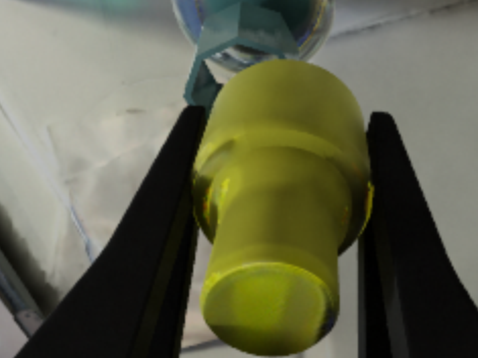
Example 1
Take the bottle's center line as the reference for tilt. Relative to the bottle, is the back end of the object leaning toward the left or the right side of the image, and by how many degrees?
Toward the left side, 4 degrees
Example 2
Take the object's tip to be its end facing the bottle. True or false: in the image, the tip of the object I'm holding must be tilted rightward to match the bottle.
False
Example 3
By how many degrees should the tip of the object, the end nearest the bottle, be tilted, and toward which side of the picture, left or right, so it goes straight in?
4° to the left
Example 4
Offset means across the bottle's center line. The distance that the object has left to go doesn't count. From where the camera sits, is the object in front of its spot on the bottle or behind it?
behind
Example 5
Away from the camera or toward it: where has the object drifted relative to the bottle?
Away from it
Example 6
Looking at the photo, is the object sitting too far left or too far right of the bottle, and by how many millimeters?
Too far right, 8.5 mm
